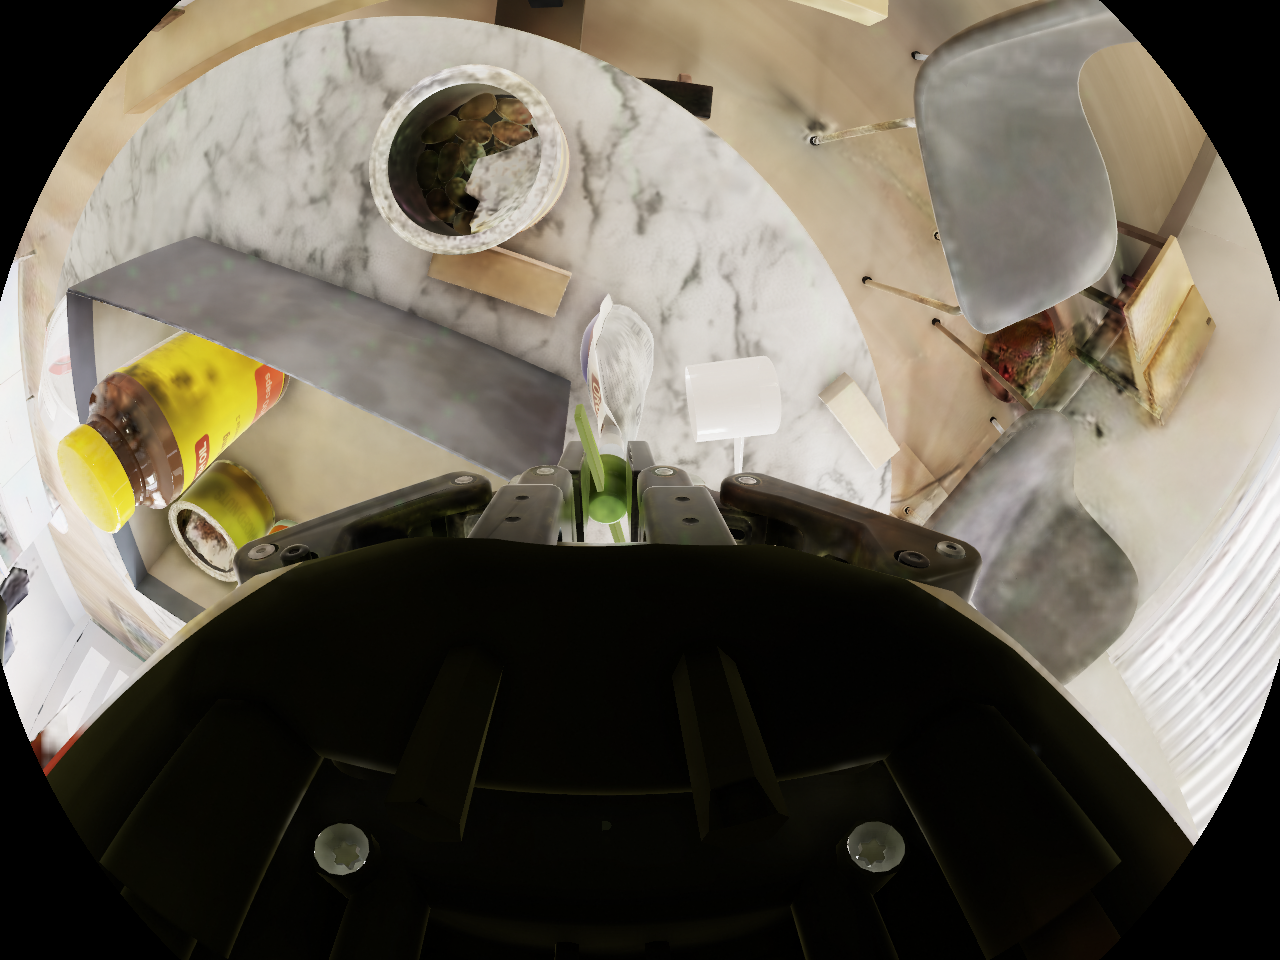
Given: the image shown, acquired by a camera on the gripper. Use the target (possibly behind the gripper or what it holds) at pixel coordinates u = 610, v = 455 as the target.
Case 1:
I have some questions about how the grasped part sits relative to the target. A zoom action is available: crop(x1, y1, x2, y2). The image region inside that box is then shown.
crop(550, 440, 650, 540)
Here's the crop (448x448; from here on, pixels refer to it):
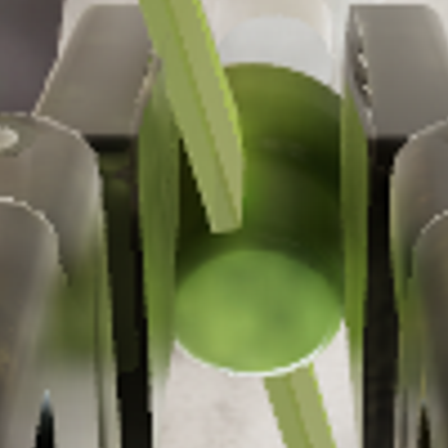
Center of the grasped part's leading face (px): [253, 145]
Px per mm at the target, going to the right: 12.3

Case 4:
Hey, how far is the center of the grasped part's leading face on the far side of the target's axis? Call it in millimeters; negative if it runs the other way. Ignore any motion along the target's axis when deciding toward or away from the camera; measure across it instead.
0.2
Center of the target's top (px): [272, 67]

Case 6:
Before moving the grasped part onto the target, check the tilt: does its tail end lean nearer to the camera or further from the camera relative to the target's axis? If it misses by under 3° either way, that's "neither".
neither

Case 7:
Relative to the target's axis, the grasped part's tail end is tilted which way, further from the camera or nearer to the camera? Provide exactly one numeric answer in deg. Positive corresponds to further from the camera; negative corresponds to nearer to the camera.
0
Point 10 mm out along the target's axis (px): [274, 136]

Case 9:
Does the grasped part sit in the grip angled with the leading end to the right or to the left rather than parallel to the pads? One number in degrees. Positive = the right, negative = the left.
0

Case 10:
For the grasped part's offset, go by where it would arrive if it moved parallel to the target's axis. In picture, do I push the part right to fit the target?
Yes
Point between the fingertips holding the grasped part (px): [254, 140]

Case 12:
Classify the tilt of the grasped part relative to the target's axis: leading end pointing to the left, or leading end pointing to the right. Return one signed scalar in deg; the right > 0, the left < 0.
1
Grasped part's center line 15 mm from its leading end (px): [250, 264]
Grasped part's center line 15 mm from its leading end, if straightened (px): [253, 263]
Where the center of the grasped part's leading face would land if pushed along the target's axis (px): [252, 70]
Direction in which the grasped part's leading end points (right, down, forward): [-0.04, -0.58, 0.82]
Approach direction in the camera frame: [-0.06, -0.57, 0.82]
